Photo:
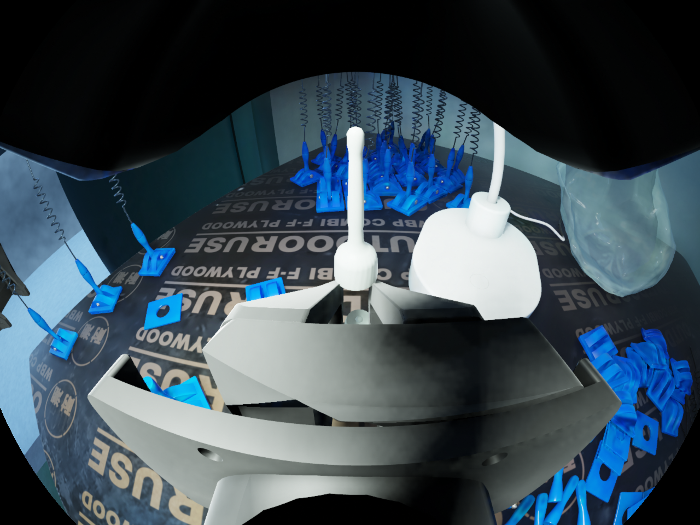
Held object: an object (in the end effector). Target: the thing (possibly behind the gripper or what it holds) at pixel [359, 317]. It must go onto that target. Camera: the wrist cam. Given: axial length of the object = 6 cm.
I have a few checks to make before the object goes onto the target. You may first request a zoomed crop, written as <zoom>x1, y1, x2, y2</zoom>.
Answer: <zoom>290, 220, 430, 360</zoom>
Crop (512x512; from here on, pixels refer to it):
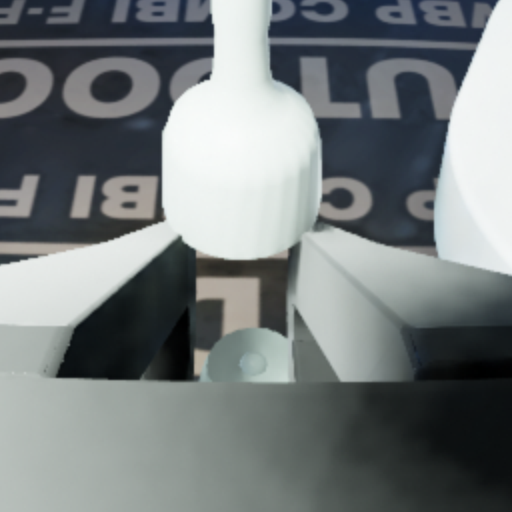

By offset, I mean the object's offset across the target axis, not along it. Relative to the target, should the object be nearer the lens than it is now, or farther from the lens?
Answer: Farther

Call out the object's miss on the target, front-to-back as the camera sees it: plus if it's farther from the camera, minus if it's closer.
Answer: -2.1 mm
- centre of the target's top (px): [253, 357]
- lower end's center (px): [241, 201]
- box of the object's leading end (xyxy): [163, 148, 320, 261]
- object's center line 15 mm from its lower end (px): [241, 100]
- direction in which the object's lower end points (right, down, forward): [0.01, 0.74, 0.68]
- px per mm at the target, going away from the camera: 5.7
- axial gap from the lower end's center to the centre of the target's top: 33.7 mm
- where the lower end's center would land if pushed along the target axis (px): [241, 369]
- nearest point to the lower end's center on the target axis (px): [256, 189]
